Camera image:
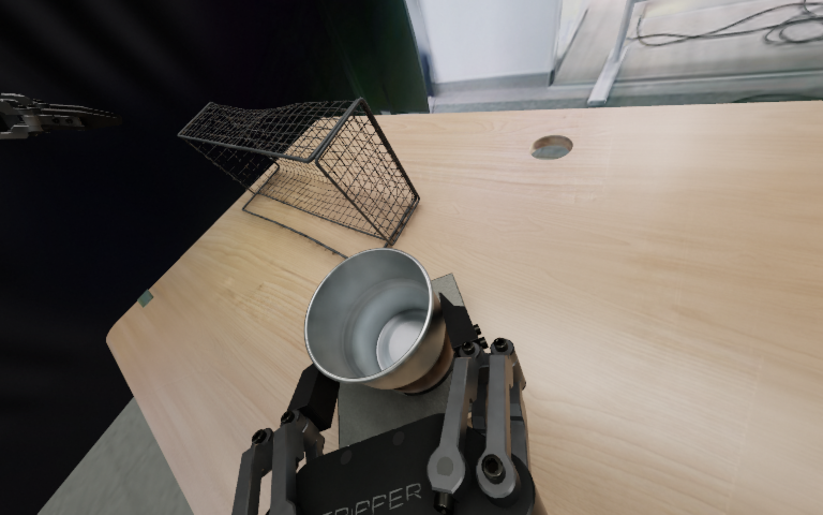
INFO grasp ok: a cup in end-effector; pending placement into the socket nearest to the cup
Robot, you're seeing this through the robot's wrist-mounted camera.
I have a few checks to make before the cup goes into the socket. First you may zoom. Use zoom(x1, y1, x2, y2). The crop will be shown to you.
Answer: zoom(350, 300, 530, 480)
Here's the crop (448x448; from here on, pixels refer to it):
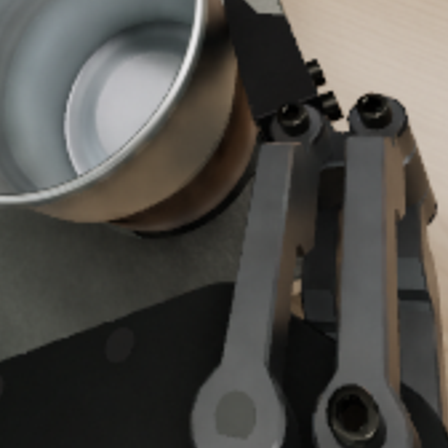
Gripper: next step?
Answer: It's lined up and straight, so slide it straight in.
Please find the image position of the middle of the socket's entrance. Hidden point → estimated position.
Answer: [157, 112]
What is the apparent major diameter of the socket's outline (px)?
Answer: 233 px
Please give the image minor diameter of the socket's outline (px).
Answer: 207 px
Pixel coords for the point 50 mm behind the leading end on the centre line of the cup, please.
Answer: [94, 62]
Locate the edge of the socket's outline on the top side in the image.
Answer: [156, 9]
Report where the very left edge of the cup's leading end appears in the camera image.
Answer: [58, 121]
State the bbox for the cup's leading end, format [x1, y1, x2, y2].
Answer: [58, 12, 259, 231]
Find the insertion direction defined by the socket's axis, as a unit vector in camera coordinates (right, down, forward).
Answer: [0.32, 0.54, 0.78]
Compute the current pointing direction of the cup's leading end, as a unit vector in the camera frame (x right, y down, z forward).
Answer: [0.32, 0.53, 0.79]
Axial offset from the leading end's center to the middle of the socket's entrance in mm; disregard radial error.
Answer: 2 mm
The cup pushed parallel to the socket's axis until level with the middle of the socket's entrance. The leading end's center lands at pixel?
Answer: [156, 114]
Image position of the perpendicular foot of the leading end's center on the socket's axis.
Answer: [154, 110]
